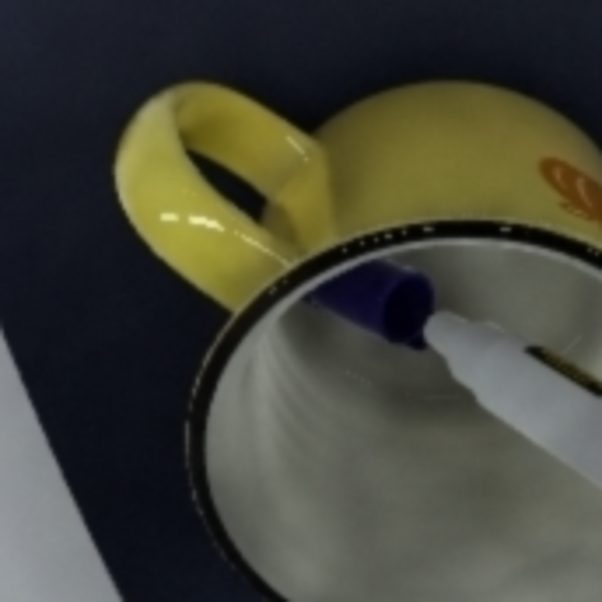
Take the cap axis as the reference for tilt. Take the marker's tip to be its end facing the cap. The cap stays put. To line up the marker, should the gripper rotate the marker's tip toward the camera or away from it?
Rotate the tip 6° toward the camera.

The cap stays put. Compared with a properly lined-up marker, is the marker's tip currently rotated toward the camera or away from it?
The tip is rotated 6° away from the camera.

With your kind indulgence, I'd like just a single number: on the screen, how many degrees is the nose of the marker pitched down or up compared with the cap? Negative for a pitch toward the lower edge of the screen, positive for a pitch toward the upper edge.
+6°

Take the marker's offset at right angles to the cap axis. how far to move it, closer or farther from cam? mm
farther, 4.7 mm

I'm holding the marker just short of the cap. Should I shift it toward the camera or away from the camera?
I should shift it away from the camera.
